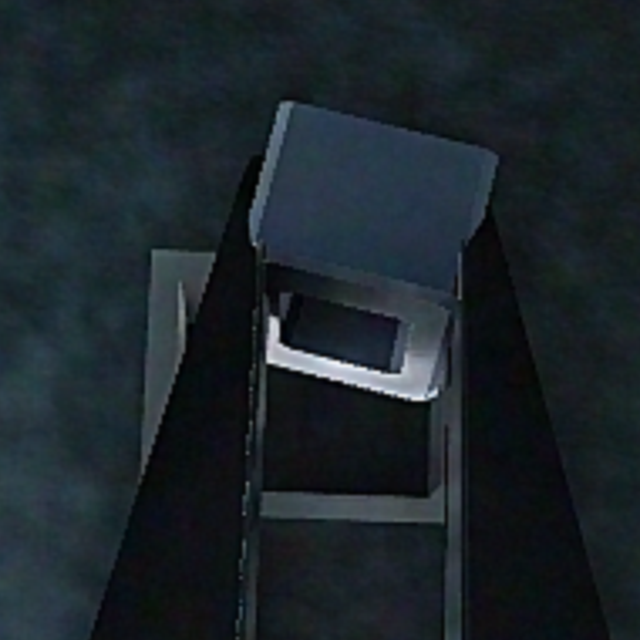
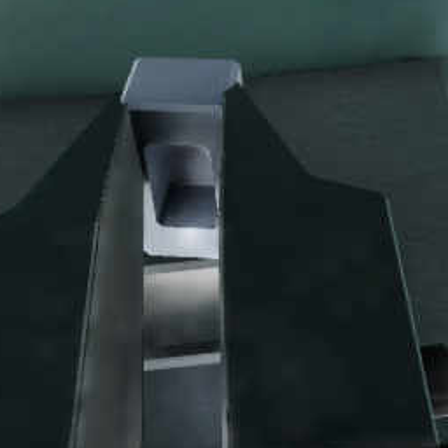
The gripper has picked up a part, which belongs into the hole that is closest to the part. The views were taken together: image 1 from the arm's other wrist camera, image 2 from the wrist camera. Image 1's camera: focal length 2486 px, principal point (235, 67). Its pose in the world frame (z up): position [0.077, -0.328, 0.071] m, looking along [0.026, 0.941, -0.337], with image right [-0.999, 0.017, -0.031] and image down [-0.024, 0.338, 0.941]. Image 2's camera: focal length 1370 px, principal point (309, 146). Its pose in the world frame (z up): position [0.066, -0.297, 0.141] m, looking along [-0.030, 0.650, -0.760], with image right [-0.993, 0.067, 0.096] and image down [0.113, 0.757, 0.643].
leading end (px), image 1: (353, 314)
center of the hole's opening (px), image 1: (309, 384)
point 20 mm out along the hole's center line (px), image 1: (316, 295)
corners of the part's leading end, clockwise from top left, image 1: (275, 224), (465, 271), (432, 407), (240, 358)
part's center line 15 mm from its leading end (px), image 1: (365, 230)
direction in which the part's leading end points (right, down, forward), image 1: [0.00, 0.36, 0.93]
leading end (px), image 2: (201, 234)
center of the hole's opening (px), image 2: (191, 311)
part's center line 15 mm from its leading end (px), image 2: (184, 120)
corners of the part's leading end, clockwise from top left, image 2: (159, 207), (256, 212), (244, 263), (143, 258)
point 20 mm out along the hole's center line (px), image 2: (167, 170)
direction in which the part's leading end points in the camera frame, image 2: [0.06, 0.77, 0.63]
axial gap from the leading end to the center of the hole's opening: 9.3 mm
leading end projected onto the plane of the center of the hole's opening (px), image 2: (210, 297)
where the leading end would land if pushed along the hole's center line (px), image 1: (347, 354)

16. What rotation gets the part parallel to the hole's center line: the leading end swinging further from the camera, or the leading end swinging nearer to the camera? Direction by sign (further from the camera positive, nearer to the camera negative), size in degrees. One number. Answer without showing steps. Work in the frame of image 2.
1

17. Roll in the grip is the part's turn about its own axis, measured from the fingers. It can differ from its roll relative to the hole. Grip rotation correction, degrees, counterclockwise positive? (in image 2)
+12°

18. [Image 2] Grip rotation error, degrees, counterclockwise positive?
-12°

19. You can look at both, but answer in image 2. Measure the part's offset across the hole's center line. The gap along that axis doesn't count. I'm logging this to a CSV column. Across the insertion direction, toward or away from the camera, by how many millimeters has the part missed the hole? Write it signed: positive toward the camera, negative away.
-1.6

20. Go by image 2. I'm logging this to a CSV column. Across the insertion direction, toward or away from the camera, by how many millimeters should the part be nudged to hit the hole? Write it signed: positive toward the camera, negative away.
1.6

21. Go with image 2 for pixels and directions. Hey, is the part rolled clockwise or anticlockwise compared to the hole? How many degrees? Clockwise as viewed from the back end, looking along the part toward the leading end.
clockwise, 12°

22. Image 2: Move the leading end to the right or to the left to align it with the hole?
left

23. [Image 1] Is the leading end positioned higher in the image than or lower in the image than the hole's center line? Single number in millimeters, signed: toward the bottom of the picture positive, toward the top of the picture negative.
-1.7

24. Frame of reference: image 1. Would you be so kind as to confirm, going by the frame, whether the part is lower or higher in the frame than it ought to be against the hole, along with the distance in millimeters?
Higher, 1.7 mm
